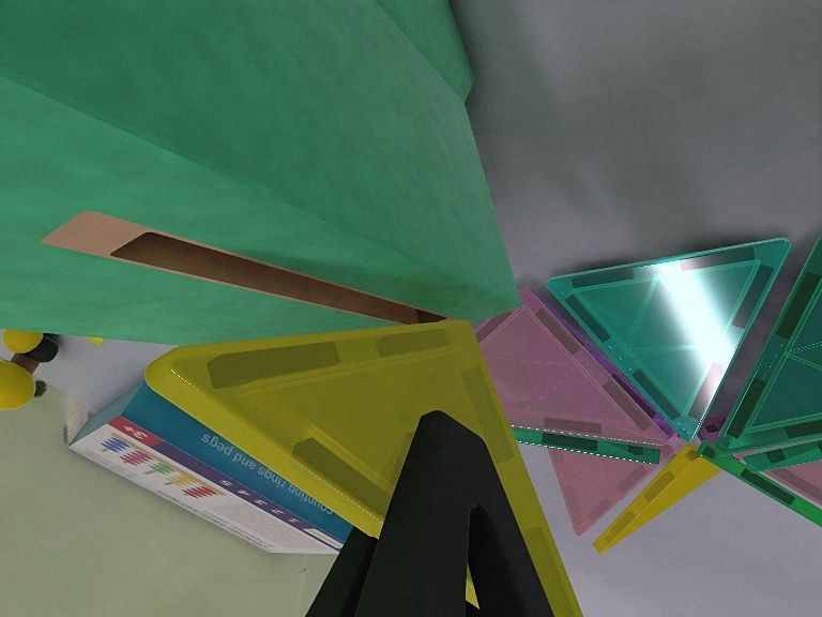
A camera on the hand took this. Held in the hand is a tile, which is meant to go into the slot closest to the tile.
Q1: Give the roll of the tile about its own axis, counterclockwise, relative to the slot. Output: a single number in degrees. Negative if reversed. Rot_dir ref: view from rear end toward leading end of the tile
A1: 5
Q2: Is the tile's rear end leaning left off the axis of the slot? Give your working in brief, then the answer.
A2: Leading end at [358, 333]
20 mm back along its center line: [399, 453]
If it were straight, that would be at [382, 458]
The difference has a component of 17.9 px right
At about 6.54 px/mm, that's 17.9 / 6.54 = 2.7 mm
Its rear end leans asin(2.7 / 20) = 8° that way, so its leading end points left
Answer: No
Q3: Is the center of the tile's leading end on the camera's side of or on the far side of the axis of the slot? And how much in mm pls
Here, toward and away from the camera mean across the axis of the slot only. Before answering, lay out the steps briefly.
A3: Leading end at [358, 333], slot at [334, 297]
Gap along the axis ≈ 7.1 mm
Pushed straight in, it lands at [350, 292]
Its miss has a component of 1.6 px towards the camera
Scale that way ≈ 1.94 px/mm
Offset = 1.6 / 1.94 = 0.8 mm
Answer: Camera's side, 0.8 mm
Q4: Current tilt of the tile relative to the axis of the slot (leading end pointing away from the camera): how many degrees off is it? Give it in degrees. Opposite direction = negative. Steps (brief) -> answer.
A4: If it were straight, the tile would be seen about 76° from end-on
It's seen about 80° from end-on
Its rear end leans 80 - 76 = 4° away from the camera, so its leading end points towards the camera
Answer: -4
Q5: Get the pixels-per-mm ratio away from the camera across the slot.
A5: 1.9
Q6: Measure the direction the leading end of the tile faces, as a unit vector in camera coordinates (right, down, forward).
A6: [-0.34, -0.92, 0.18]
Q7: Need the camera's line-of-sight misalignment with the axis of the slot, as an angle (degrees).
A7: 71°
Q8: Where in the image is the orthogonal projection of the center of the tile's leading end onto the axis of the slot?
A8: [342, 337]
